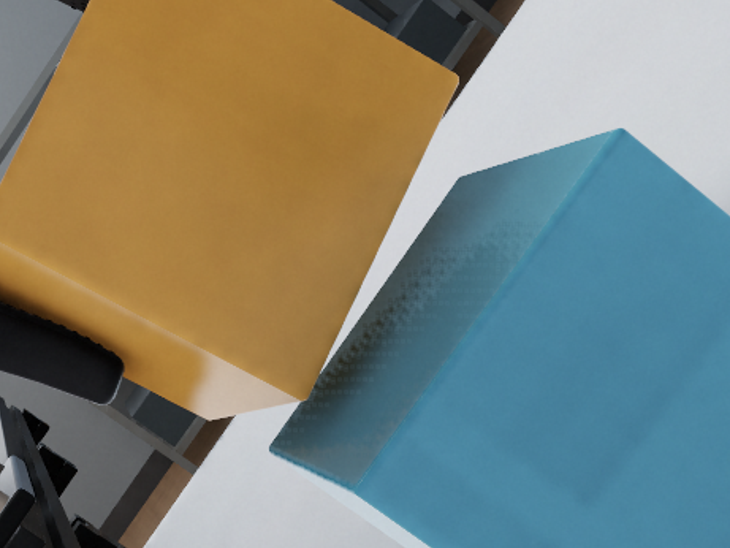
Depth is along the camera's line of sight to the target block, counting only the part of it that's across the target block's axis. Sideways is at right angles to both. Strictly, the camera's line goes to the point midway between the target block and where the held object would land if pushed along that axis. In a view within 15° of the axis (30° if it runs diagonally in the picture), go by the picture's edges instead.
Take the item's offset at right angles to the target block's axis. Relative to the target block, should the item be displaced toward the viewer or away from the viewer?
Toward the viewer
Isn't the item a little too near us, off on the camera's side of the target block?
No
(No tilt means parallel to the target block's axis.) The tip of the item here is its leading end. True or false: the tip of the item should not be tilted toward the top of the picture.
True
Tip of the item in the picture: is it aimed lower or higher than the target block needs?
higher
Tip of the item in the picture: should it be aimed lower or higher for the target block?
lower
